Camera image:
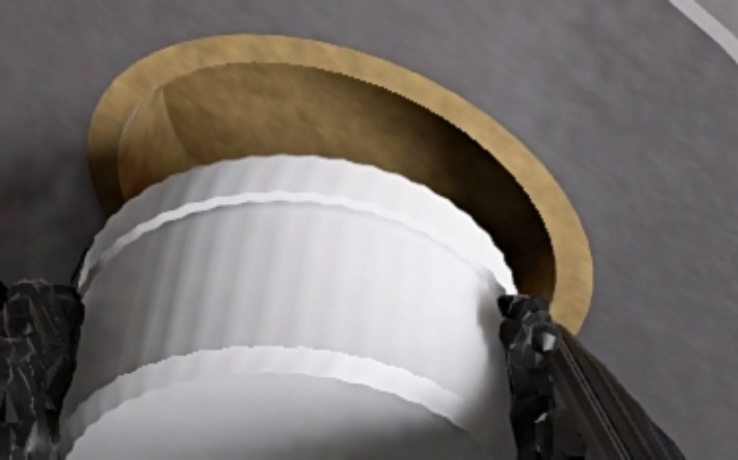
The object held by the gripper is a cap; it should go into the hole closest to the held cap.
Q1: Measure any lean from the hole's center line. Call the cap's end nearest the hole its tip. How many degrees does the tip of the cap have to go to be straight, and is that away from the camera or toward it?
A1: 6°, toward the camera
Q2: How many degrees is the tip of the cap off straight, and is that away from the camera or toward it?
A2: 6°, away from the camera
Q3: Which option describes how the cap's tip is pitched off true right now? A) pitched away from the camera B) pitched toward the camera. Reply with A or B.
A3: A
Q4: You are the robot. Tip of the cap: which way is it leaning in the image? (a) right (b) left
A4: b
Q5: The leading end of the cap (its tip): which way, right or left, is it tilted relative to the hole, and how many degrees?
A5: Left, 14°
